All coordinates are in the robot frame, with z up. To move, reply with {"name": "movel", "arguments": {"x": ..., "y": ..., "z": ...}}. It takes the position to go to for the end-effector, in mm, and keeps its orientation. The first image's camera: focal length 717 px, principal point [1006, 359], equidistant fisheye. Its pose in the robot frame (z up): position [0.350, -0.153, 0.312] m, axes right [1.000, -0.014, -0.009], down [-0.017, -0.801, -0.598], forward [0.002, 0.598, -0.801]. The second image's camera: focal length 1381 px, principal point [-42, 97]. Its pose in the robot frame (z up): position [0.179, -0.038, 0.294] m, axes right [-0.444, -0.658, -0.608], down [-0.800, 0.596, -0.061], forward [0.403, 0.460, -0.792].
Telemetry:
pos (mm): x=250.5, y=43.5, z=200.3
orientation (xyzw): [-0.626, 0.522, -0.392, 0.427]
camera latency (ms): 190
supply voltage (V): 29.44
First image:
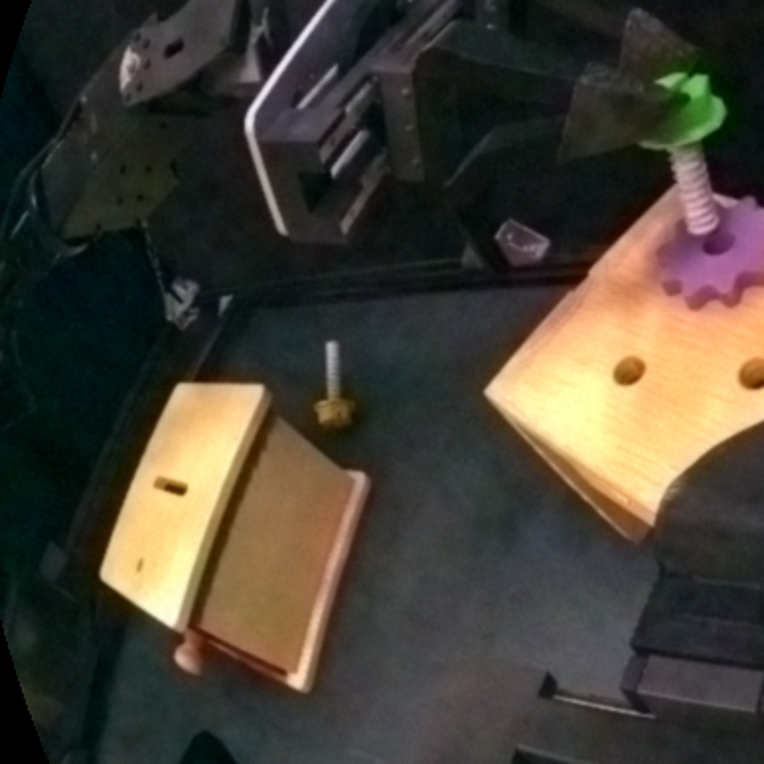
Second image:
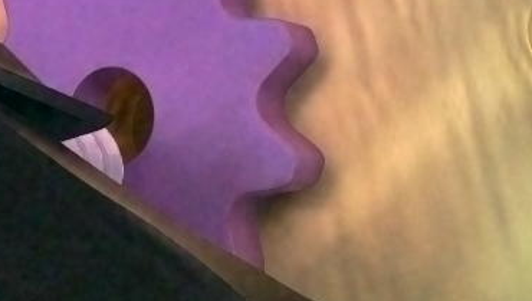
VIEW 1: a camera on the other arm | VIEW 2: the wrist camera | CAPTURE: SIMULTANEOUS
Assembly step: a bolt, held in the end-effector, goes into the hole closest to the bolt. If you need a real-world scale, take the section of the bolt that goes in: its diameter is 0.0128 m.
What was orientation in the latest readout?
[-0.626, 0.522, -0.392, 0.427]
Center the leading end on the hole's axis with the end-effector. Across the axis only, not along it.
{"name": "movel", "arguments": {"x": 256.5, "y": 40.7, "z": 200.3}}
